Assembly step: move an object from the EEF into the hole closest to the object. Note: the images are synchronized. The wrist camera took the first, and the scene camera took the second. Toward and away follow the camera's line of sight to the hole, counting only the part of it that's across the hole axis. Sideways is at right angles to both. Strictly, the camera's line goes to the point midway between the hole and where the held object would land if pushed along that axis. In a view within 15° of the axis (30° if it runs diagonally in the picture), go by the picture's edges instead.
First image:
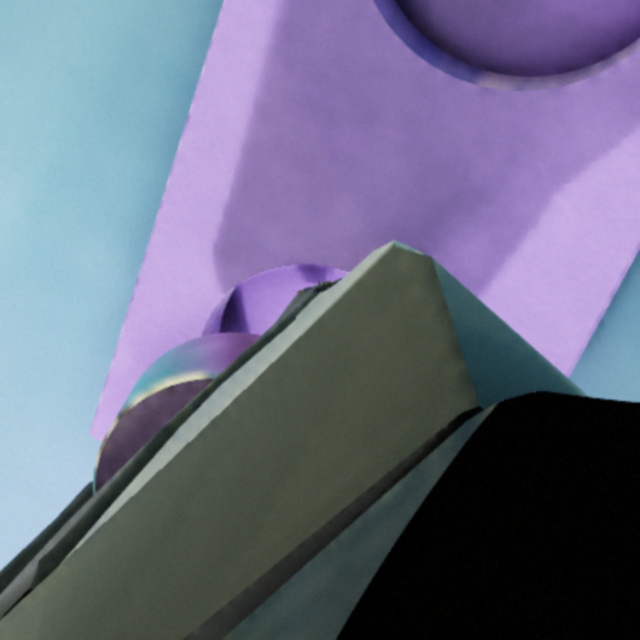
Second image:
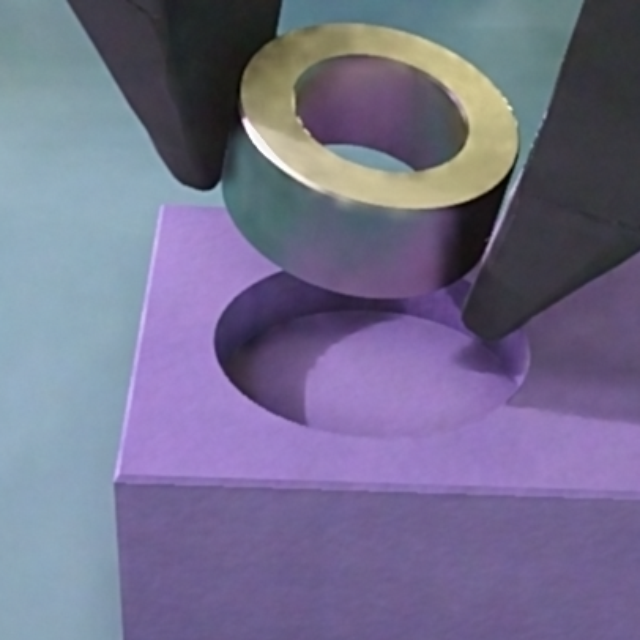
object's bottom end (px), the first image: [242, 448]
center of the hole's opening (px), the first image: [321, 392]
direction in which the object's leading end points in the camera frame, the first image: [0.17, -0.24, 0.96]
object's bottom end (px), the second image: [357, 202]
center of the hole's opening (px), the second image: [372, 341]
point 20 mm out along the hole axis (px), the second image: [383, 150]
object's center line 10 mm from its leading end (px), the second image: [380, 115]
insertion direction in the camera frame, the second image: [-0.06, 0.77, 0.63]
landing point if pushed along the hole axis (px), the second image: [351, 318]
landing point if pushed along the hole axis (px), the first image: [285, 389]
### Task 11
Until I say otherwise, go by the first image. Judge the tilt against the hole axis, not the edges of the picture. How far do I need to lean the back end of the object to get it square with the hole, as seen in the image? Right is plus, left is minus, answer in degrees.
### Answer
-9°
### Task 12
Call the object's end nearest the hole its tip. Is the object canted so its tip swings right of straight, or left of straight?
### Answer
Left
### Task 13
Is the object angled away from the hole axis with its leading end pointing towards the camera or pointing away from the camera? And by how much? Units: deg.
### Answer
away, 11 deg
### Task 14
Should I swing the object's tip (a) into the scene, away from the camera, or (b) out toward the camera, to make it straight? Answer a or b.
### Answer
b
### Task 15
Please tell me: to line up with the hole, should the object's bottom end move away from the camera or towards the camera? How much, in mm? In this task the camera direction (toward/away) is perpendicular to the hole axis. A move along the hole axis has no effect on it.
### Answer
towards, 2.6 mm
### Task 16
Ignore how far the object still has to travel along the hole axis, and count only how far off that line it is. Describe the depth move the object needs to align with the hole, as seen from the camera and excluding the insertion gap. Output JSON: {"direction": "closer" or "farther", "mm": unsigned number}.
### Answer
{"direction": "closer", "mm": 2.6}
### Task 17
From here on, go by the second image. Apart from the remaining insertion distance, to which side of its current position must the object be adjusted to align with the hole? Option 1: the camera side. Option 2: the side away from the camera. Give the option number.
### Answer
1
